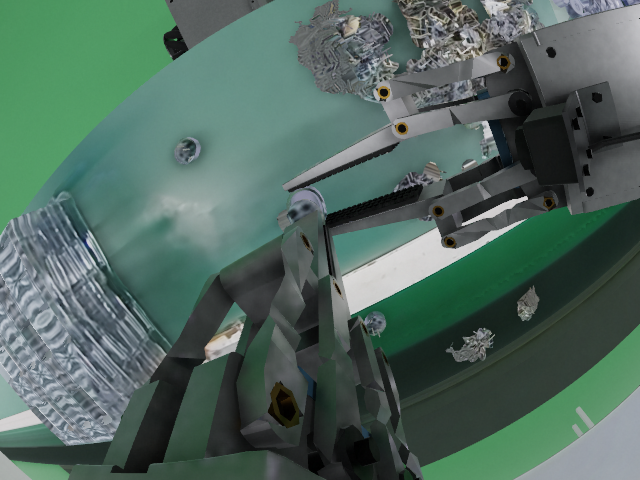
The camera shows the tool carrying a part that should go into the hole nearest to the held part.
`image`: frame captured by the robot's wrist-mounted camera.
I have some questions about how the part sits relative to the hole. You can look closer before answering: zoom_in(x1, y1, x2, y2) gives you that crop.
zoom_in(270, 150, 370, 250)
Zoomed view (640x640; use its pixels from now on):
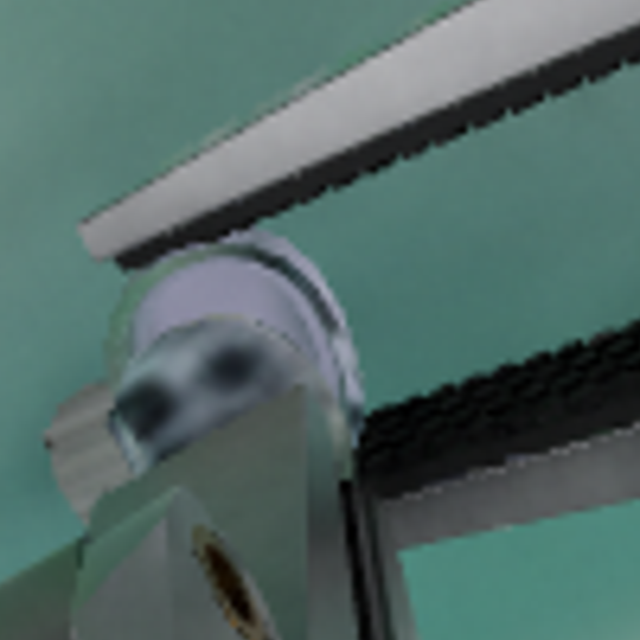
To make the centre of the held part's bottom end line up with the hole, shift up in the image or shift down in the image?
up
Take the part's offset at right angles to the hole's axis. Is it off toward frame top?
No
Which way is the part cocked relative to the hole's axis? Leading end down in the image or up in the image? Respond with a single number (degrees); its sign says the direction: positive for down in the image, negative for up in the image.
-7
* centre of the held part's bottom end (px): (234, 437)
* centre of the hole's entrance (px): (235, 383)
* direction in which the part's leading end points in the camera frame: [-0.03, -0.42, 0.91]
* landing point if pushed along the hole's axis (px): (236, 419)
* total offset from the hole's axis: 4 mm
